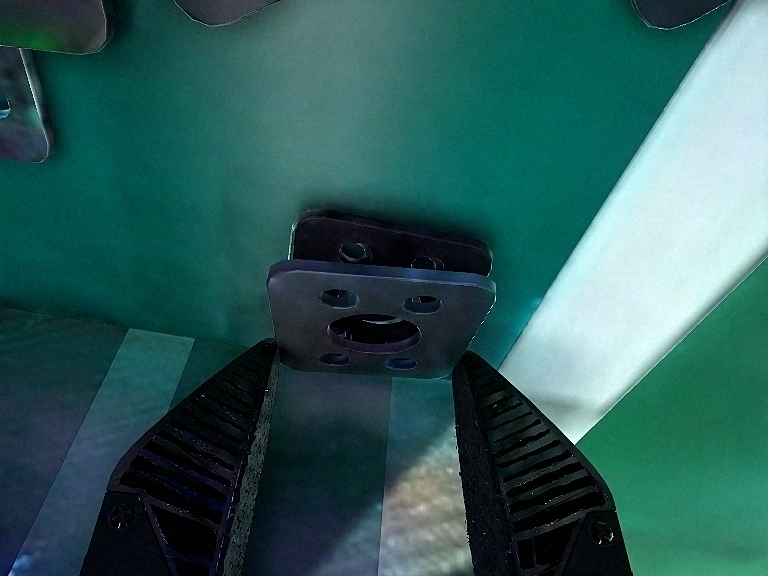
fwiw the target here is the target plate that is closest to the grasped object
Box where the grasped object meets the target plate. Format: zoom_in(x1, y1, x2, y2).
zoom_in(230, 50, 670, 490)
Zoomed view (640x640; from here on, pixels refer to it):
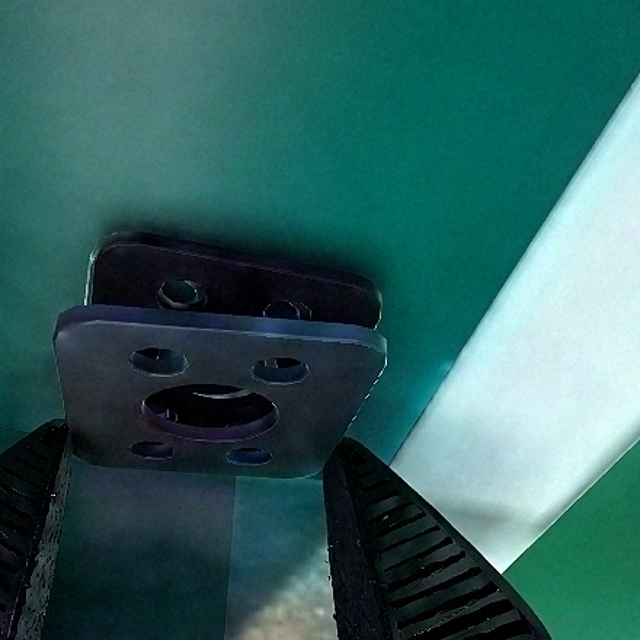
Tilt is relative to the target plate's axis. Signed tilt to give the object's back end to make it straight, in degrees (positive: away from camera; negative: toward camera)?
-12°
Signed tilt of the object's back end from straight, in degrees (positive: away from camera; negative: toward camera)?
+12°
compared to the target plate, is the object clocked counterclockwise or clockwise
counterclockwise
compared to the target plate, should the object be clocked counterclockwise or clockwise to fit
clockwise
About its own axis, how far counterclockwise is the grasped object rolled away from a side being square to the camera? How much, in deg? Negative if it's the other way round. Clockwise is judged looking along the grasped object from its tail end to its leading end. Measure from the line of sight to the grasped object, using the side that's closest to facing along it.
-4
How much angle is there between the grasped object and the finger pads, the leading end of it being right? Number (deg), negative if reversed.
0
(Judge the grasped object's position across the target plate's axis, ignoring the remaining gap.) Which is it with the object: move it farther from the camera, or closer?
Move it farther from the camera, 7 mm.
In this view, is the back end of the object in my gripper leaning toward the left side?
No
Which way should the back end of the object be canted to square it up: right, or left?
It should be canted left.
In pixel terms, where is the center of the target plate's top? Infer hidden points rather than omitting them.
(216, 372)
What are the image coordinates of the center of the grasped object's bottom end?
(209, 400)
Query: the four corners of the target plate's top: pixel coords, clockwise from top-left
(95, 232), (396, 291), (305, 474), (76, 435)
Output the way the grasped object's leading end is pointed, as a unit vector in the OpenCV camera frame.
[0.03, -0.87, 0.50]
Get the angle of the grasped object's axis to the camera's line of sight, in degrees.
64 deg
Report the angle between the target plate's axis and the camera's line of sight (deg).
50 deg
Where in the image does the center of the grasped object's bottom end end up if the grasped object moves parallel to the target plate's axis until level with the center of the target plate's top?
(215, 348)
